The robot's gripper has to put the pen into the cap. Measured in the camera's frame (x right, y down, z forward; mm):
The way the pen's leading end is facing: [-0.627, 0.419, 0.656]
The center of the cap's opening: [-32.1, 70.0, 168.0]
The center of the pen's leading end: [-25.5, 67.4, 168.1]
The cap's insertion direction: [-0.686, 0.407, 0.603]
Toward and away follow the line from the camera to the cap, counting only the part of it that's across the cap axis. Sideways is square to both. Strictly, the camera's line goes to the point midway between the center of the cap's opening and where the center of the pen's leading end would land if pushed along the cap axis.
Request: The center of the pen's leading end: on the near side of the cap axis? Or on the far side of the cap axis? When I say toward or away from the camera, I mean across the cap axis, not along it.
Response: Far side
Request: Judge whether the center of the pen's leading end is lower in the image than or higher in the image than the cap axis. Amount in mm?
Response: 0.8 mm higher
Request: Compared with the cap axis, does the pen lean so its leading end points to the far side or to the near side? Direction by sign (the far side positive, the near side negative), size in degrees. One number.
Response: 5
